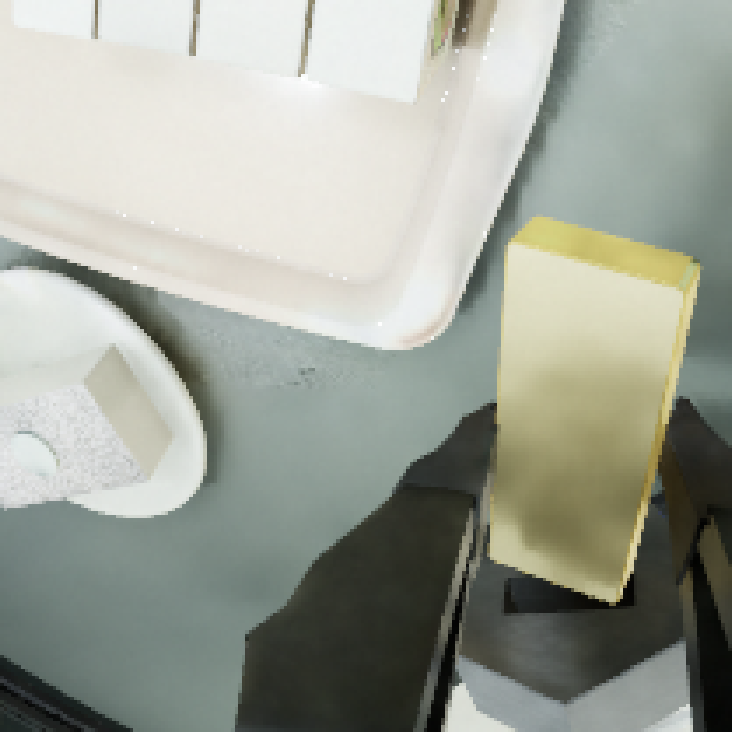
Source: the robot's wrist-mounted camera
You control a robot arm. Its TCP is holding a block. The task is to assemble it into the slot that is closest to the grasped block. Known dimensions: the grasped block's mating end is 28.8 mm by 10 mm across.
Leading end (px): [560, 566]
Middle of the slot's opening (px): [568, 592]
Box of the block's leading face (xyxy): [488, 527, 631, 606]
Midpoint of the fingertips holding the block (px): [577, 413]
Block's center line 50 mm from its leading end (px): [586, 387]
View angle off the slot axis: 39 degrees
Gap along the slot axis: 12.9 mm
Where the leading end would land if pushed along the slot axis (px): [569, 601]
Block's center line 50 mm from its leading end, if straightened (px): [513, 382]
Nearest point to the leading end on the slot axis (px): [559, 557]

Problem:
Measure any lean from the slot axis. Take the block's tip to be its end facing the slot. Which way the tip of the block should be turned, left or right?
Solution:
It should be turned to the right.

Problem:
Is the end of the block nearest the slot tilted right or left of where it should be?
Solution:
left

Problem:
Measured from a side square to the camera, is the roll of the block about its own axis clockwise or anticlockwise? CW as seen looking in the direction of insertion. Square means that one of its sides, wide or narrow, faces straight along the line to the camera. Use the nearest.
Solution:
Clockwise

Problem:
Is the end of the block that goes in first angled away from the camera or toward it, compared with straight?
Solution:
away

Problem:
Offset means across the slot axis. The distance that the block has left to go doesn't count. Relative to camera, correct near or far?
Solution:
Far

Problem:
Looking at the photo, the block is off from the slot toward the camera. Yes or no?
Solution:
Yes

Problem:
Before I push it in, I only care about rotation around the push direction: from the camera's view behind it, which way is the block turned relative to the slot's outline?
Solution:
Clockwise

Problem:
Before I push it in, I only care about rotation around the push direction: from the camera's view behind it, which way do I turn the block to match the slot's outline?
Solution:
Counterclockwise
